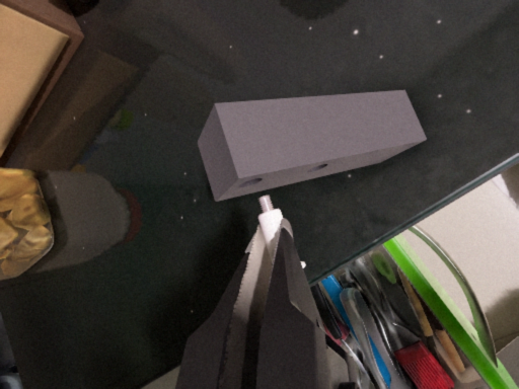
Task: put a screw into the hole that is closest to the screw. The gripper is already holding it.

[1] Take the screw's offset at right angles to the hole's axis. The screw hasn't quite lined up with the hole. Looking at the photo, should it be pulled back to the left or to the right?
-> It should be pulled back to the left.
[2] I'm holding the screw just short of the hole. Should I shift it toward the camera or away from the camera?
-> I should shift it away from the camera.
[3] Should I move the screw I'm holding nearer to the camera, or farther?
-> I should move it farther.
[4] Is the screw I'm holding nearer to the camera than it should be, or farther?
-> It's nearer than it should be.
